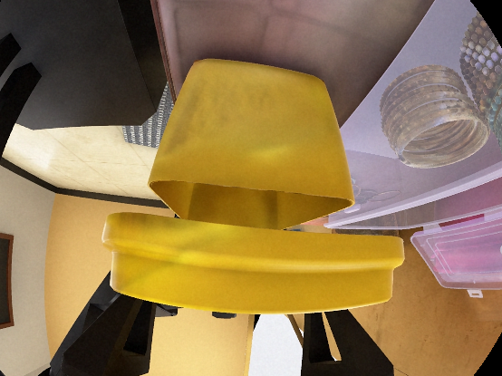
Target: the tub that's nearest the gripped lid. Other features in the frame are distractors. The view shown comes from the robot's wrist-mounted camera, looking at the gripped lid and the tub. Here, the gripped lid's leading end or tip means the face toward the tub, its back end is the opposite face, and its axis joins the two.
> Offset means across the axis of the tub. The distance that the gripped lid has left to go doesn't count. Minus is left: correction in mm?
-2.2 mm
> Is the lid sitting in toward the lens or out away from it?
in
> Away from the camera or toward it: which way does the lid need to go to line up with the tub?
away
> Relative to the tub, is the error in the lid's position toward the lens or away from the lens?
Toward the lens
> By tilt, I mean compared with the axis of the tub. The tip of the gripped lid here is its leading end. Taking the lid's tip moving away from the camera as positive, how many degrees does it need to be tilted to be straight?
-13°
